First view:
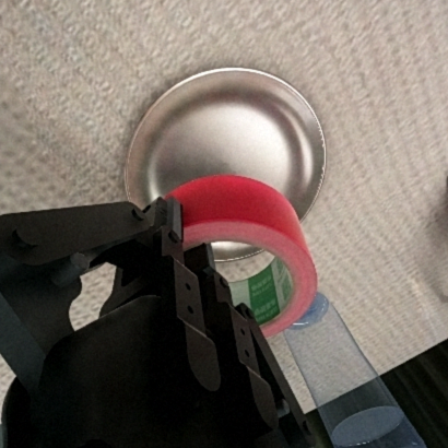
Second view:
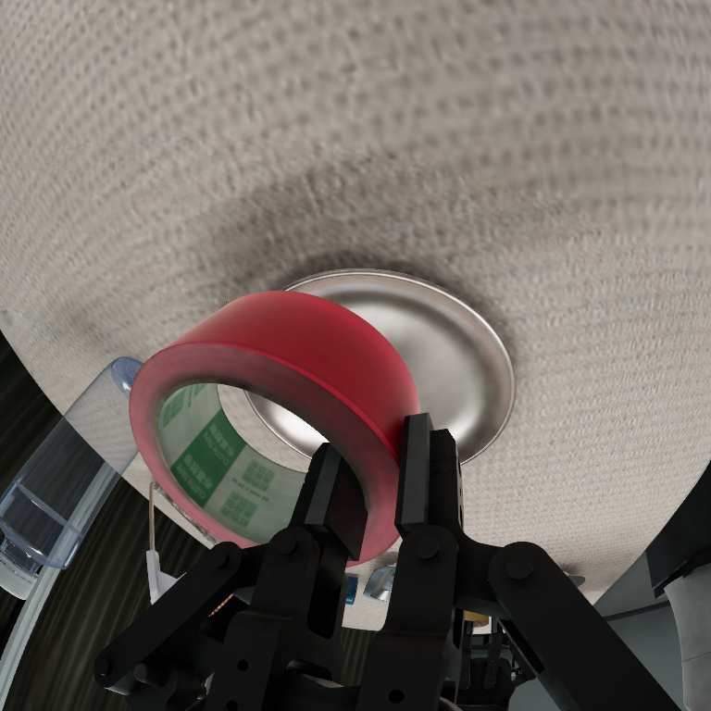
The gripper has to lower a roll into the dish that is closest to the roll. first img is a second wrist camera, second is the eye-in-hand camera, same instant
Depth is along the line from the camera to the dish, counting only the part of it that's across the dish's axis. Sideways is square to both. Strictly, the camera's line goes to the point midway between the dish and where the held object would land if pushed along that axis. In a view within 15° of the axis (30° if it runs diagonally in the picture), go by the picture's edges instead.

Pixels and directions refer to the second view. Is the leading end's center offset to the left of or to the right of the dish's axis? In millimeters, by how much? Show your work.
Leading end at [295, 409], dish at [370, 402]
Gap along the axis ≈ 26.8 mm
Pushed straight in, it lands at [312, 367]
Its miss has a component of 65.8 px left
Scale that way ≈ 2.11 px/mm
Offset = 65.8 / 2.11 = 31.2 mm
Answer: Left, 31.2 mm
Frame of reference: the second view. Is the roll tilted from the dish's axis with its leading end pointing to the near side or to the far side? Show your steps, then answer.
Leading end at [295, 409]
30 mm back along its center line: [265, 457]
If it were straight, that would be at [270, 468]
The difference has a component of 7.5 px to the near side
At about 1.39 px/mm, that's 7.5 / 1.39 = 5.4 mm
Its back end leans asin(5.4 / 30) = 10° that way, so its leading end points to the far side
Answer: Far side
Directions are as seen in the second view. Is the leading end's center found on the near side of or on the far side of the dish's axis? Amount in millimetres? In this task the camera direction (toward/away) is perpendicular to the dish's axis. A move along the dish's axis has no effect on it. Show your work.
The second view: leading end at [295, 409], dish at [370, 402]
The first view: leading end at [224, 243], dish at [229, 182]
Let g be the gap along the axis, d the offset away from the second view's camera, and s the offset to the right in the second view
s ≈ -31.2 mm
In the second view it looks 9.5 mm out along the axis: 0.73 g + 0.68 d + 0.08 s = 9.5
In the first view it looks -21.8 mm across the axis (right is positive): 0.93 d + 0.38 s = -21.8
Solving: g = 26.4 mm, d = -10.7 mm
Answer: Near side, 10.7 mm
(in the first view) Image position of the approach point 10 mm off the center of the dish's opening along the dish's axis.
[232, 188]
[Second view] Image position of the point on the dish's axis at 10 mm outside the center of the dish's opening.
[367, 418]
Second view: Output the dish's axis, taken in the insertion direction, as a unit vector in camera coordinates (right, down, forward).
[0.19, -0.61, 0.77]
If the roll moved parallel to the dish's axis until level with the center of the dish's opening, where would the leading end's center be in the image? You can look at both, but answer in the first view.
[217, 223]
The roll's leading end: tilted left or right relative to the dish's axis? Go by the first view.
Right
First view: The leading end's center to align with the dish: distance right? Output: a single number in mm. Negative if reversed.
19.2
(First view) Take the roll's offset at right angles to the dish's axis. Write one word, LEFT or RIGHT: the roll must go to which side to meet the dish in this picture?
RIGHT
